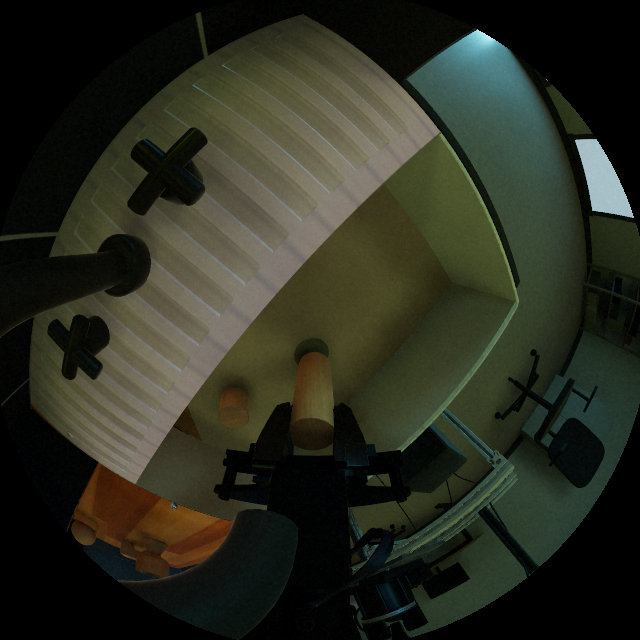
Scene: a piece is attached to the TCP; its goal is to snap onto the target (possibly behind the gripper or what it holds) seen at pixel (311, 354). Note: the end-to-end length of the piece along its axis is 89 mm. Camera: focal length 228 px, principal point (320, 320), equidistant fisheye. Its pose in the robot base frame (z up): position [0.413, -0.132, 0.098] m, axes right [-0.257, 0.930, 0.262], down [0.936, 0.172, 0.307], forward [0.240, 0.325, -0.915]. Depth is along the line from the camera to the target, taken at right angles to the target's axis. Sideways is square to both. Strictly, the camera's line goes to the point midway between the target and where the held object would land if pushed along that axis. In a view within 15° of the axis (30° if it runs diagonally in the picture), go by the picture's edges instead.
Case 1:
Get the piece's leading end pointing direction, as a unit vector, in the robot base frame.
[-0.04, 0.26, -0.97]

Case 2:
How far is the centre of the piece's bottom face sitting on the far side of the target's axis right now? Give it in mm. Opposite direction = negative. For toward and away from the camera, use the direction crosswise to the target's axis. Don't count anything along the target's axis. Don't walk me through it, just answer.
+6

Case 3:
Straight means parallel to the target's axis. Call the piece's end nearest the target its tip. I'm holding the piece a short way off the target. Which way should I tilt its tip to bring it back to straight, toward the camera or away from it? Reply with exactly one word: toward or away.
toward

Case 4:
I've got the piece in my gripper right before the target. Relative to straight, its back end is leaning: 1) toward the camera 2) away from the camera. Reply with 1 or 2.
1

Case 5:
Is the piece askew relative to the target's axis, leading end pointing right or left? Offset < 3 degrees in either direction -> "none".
Right

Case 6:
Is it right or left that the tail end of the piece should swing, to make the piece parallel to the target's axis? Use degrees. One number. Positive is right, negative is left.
+13

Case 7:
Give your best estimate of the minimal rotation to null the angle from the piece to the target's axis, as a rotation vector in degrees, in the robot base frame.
[-15, -2, 0]

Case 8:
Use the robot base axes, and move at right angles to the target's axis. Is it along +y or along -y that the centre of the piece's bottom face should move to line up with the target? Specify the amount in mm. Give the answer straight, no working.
2 mm -y
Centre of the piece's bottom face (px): (314, 365)
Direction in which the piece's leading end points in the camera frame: [0.00, -0.29, 0.96]
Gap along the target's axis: 11 mm
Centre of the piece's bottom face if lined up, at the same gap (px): (314, 359)
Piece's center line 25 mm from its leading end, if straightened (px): (321, 380)
